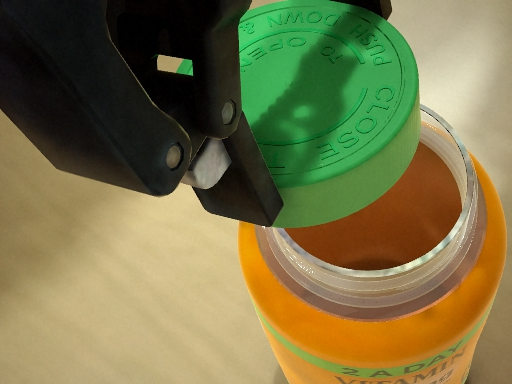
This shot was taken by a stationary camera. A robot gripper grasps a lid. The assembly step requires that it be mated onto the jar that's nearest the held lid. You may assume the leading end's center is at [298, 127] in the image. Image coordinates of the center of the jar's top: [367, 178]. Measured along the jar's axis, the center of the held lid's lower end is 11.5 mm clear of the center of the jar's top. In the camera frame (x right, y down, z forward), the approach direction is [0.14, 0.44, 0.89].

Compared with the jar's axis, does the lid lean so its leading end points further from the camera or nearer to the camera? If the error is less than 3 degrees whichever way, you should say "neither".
Nearer

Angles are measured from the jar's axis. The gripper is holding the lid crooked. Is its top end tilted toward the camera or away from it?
away

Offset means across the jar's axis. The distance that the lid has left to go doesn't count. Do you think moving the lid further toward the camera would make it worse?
No

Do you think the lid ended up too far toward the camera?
No

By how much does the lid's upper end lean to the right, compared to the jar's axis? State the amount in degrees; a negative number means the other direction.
-2.6

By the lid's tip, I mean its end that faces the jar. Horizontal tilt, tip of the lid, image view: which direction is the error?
Right

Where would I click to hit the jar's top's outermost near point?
[379, 277]

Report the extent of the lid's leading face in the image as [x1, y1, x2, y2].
[183, 42, 420, 227]

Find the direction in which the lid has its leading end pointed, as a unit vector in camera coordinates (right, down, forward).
[0.19, 0.58, 0.80]

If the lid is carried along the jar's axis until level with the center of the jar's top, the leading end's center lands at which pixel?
[302, 146]

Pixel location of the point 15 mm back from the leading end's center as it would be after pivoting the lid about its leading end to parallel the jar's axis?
[293, 99]

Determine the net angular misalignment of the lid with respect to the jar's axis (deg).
9.8 degrees
